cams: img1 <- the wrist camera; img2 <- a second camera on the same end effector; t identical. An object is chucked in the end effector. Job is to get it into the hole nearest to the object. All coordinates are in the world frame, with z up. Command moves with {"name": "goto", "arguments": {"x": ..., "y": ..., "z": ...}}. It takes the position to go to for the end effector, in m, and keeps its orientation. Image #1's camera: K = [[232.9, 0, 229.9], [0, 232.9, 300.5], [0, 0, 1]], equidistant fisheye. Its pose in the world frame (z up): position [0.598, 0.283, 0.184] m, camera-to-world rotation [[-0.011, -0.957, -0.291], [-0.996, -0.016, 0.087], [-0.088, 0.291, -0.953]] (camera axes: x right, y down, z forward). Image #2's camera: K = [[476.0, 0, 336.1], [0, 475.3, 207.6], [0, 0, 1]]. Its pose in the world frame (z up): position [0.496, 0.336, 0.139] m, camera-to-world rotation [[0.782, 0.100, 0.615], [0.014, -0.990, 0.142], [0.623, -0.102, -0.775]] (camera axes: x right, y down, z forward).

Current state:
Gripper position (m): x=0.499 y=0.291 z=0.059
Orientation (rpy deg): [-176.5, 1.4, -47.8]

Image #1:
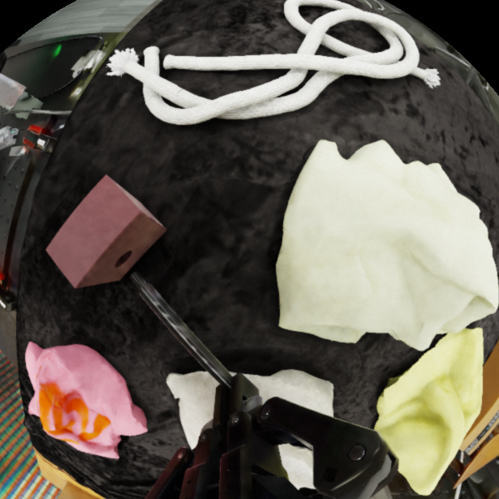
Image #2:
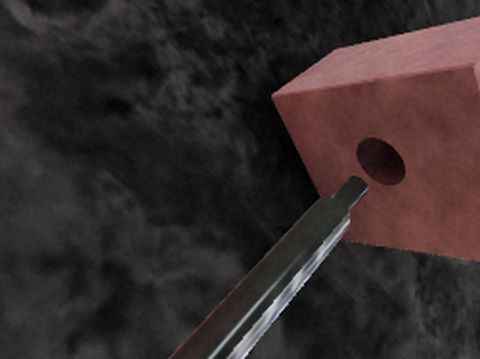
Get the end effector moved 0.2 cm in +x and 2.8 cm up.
{"name": "goto", "arguments": {"x": 0.501, "y": 0.291, "z": 0.087}}
